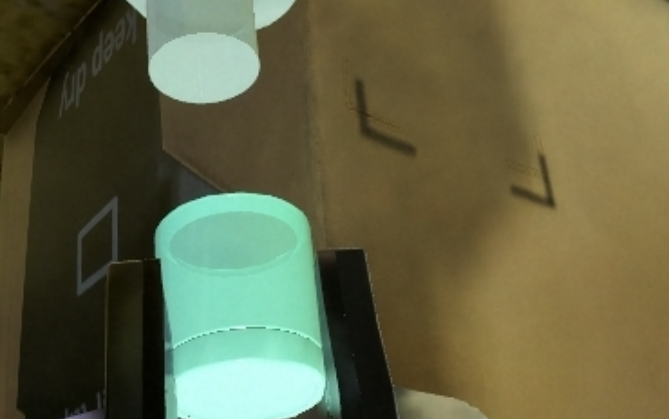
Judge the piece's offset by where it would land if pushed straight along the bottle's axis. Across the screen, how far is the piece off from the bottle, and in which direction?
2 mm to the right
